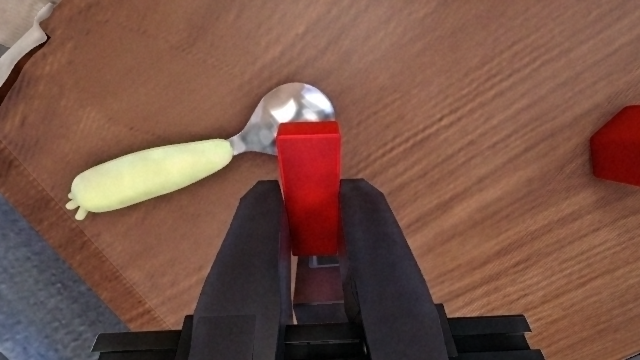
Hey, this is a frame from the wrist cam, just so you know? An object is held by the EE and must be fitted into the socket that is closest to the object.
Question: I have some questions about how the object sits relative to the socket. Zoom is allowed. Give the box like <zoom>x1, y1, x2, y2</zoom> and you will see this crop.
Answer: <zoom>190, 50, 460, 320</zoom>
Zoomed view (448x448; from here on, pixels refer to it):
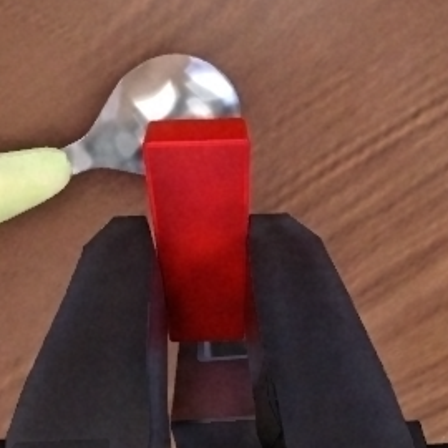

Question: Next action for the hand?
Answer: Tilt the object's back end 5° to the left and 7° further from the camera, pivoting on its leading end. Shift the object 8.5 mm to the right. Then guide it straight in.

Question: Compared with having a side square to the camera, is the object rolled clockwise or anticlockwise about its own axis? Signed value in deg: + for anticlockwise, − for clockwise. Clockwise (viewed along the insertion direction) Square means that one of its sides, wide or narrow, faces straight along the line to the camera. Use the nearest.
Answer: -2

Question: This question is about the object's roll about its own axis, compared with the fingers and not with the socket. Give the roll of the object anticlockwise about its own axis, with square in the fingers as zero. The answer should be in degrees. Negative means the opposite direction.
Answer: -1
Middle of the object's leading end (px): (207, 327)
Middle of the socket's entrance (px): (245, 336)
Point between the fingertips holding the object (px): (203, 246)
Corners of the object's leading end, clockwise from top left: (171, 313), (242, 311), (245, 341), (169, 344)
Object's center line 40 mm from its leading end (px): (199, 176)
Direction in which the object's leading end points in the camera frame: [0.02, 0.80, 0.60]
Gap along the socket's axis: 3.7 mm
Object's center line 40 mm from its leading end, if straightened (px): (180, 165)
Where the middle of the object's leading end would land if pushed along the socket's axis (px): (209, 338)
